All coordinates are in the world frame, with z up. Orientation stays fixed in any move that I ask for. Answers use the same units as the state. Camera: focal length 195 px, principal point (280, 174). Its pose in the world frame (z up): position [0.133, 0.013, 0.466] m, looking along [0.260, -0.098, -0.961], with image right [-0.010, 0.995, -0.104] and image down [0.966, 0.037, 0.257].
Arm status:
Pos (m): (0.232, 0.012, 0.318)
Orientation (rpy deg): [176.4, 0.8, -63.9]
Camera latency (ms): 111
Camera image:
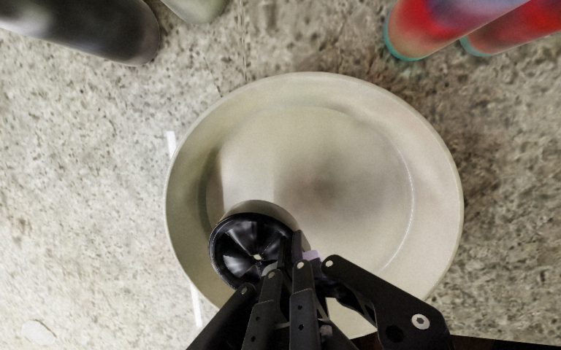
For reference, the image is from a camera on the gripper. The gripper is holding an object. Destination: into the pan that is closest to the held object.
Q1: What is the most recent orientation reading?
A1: [176.4, 0.8, -63.9]
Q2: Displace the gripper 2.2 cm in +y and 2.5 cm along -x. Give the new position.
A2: (0.207, 0.034, 0.318)
